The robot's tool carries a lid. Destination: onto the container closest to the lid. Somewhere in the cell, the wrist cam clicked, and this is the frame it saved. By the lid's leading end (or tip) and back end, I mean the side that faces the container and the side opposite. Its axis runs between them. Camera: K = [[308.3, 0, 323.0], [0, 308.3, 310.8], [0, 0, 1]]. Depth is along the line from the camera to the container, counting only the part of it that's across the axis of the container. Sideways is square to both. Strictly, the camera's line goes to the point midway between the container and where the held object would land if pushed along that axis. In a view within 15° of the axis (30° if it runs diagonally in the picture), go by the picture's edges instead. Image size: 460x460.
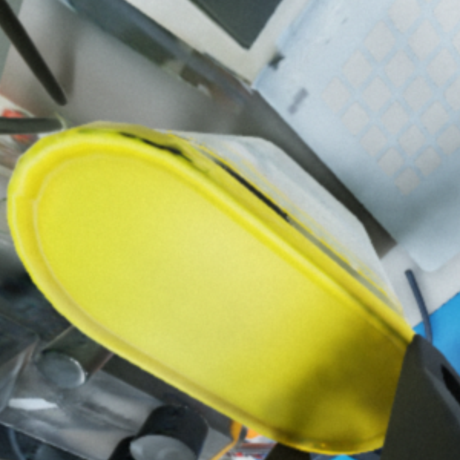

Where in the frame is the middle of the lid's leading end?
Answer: (249, 324)

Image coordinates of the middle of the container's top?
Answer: (257, 303)

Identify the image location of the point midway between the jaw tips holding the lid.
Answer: (351, 398)

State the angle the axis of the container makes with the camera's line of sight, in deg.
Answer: 32 degrees

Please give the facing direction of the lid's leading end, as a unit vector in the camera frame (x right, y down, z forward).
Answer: [0.10, -0.56, 0.82]

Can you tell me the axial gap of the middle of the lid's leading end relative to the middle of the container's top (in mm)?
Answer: 15.2 mm

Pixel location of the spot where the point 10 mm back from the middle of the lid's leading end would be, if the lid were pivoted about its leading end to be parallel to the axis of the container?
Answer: (242, 339)

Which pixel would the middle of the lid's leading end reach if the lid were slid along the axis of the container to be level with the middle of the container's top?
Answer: (257, 305)

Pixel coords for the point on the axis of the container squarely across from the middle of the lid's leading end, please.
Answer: (249, 322)

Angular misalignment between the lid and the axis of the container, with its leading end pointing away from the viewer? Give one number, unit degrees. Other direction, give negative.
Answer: -5

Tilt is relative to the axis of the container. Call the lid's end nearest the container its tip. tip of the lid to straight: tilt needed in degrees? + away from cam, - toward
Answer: +5°

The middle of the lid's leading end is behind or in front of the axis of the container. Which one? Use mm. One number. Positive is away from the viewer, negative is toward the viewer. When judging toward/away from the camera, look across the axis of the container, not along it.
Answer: 1.2

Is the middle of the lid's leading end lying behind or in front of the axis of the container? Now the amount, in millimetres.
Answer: behind, 1.2 mm
